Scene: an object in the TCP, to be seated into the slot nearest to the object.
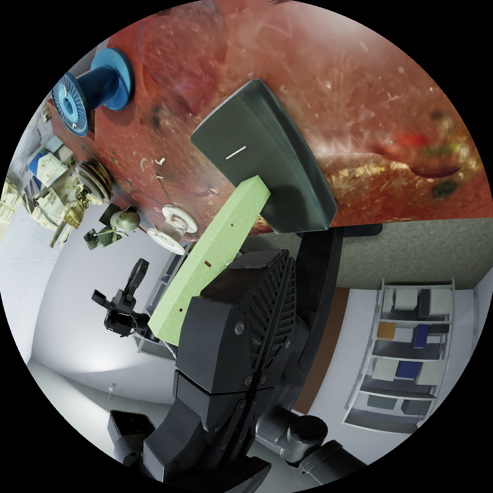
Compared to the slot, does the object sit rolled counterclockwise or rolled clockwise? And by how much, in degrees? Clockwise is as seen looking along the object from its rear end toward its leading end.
Hard to tell from this view: somewhere between 16° clockwise and 27° counterclockwise. I'd look again from closer, or from another side.
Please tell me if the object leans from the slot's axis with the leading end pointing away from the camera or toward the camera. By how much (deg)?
Can't tell exactly from this view: probably between 42° toward and 28° away. I'd look again from closer, or from another side.
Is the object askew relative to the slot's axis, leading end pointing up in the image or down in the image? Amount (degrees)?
Can't tell exactly from this view: probably between 29° up and 40° down. A closer look or another angle would help.
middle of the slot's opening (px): (207, 264)
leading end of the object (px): (228, 266)
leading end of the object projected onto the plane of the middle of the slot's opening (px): (208, 264)
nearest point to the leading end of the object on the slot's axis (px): (227, 265)
